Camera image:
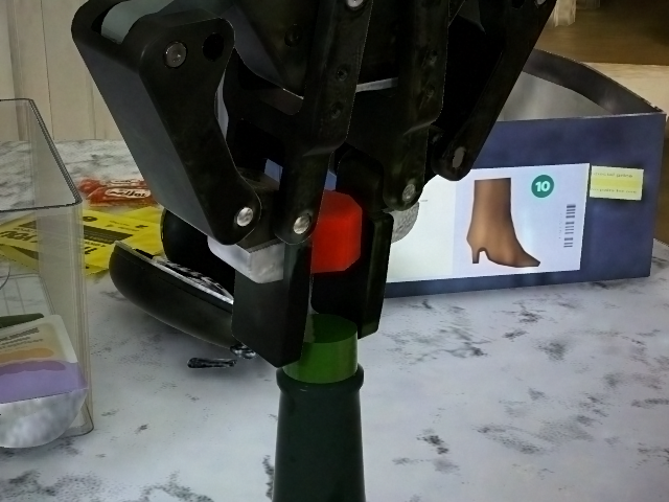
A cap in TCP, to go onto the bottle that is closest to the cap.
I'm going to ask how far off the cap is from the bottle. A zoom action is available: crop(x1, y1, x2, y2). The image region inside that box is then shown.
crop(230, 210, 410, 390)
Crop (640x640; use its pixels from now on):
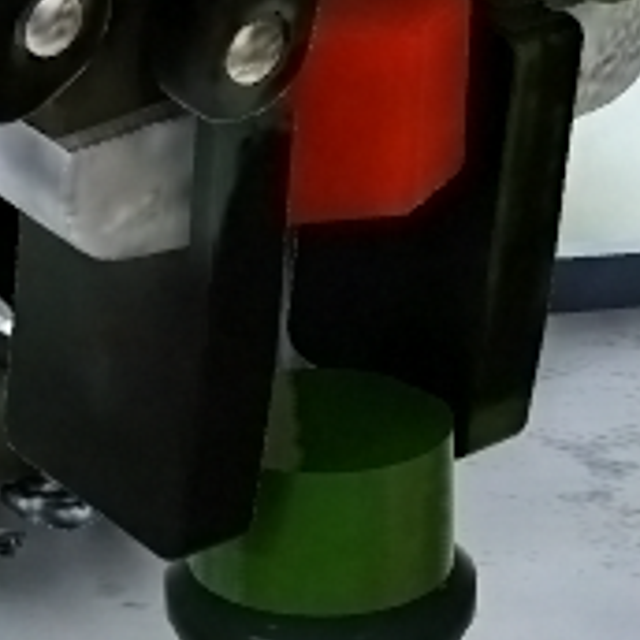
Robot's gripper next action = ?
Swing the cap's rear end 4° left and 5° away from the camera, pivoting on its leading end. Shift the cap 2 mm right and 1 mm towards the camera. Then guide it straight on.
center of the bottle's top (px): (322, 418)
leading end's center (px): (296, 155)
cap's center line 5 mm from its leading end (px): (300, 94)
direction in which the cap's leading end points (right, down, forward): [-0.07, 0.91, 0.41]
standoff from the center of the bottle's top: 21 mm
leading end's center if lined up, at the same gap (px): (322, 159)
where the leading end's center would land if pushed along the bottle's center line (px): (297, 414)
